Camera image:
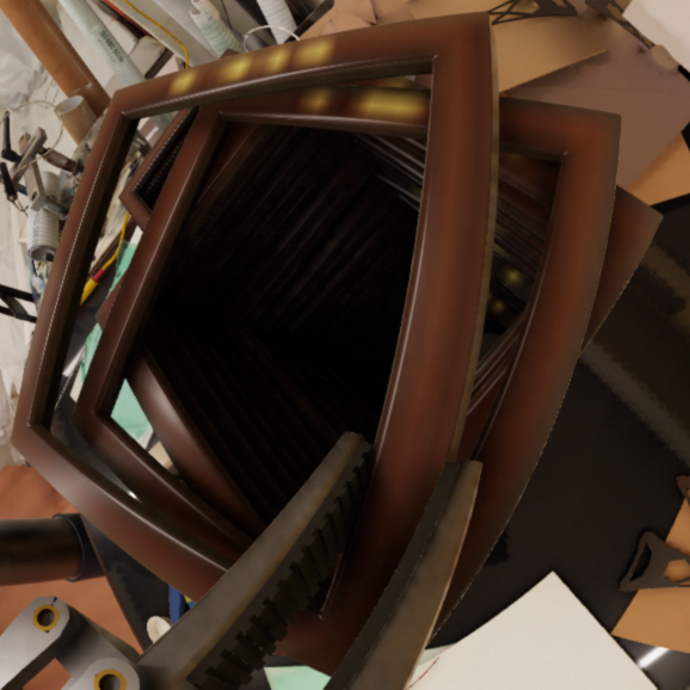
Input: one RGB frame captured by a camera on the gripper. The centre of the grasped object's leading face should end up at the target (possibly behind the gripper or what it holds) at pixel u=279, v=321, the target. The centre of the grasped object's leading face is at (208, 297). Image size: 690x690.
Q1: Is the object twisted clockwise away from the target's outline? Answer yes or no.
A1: No

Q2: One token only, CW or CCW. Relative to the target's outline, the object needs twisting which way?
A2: CW

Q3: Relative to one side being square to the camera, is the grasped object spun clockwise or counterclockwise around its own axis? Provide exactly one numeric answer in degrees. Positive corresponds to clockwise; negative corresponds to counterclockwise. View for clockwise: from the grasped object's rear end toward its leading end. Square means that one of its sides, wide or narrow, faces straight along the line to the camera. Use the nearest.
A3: -6

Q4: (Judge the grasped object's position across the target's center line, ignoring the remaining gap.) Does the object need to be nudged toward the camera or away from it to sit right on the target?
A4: Toward it

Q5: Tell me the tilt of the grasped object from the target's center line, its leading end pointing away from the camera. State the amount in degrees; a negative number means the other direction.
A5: 1

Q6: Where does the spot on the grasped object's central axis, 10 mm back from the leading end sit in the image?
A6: (188, 290)

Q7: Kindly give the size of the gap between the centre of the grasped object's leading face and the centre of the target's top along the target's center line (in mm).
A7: 10.9 mm

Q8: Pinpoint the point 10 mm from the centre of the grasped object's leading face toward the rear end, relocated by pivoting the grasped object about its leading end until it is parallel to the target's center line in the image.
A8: (187, 290)

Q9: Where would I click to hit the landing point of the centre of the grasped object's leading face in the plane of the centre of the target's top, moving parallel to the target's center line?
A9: (228, 304)
